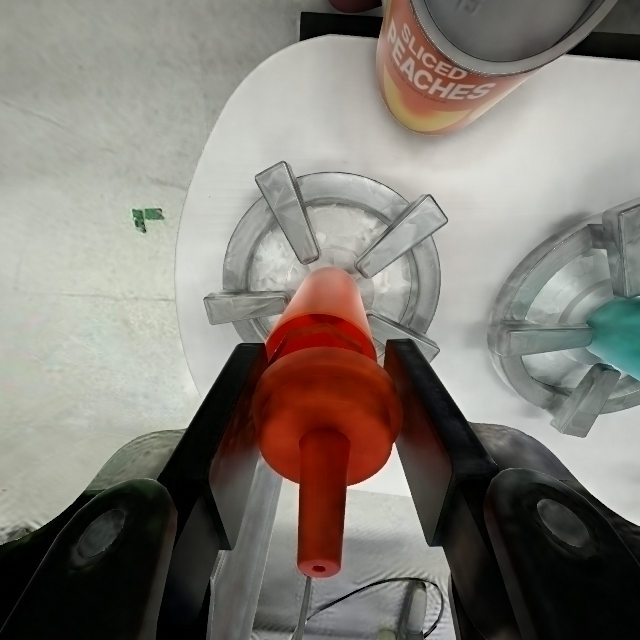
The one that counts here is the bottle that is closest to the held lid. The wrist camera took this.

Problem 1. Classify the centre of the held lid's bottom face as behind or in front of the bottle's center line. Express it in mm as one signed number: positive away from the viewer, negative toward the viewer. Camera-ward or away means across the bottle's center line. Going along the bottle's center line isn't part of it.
1.6

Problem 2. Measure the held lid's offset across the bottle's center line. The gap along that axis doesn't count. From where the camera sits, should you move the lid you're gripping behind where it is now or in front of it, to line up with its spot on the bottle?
In front

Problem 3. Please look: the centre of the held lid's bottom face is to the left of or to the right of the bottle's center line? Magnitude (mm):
2.7 mm right

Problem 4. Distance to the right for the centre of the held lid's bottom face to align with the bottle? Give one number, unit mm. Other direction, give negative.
-2.7
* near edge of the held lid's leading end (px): x=331, y=344

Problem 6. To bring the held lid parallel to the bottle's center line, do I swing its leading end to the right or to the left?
right

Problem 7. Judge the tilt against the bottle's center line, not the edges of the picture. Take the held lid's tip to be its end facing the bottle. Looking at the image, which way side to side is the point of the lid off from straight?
Left
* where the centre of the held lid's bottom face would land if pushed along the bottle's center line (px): x=327, y=379
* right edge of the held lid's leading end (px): x=396, y=410

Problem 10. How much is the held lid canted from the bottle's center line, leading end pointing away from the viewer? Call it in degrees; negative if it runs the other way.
-5

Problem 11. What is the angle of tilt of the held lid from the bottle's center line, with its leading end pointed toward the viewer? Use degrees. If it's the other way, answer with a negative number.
5
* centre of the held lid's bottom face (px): x=325, y=405
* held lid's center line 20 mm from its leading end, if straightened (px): x=321, y=481
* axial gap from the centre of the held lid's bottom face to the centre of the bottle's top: 11.5 mm
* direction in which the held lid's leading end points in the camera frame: [0.02, -0.42, 0.91]
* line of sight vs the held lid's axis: 44°
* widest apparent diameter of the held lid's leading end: 143 px
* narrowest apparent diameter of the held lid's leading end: 110 px
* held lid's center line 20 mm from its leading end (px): x=325, y=488
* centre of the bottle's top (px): x=318, y=374
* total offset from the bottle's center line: 3.2 mm
